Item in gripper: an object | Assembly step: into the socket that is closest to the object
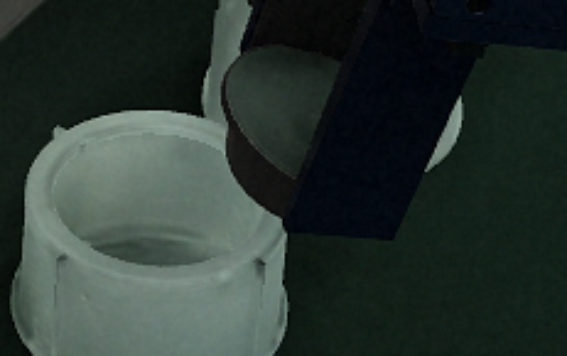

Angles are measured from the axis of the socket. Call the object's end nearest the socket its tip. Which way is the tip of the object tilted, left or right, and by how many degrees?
Left, 21.2 degrees
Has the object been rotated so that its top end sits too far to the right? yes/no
yes
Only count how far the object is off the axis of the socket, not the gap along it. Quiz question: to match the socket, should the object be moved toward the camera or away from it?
Toward it
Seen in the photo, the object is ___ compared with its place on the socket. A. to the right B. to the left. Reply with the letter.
A
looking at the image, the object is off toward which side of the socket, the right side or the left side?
the right side
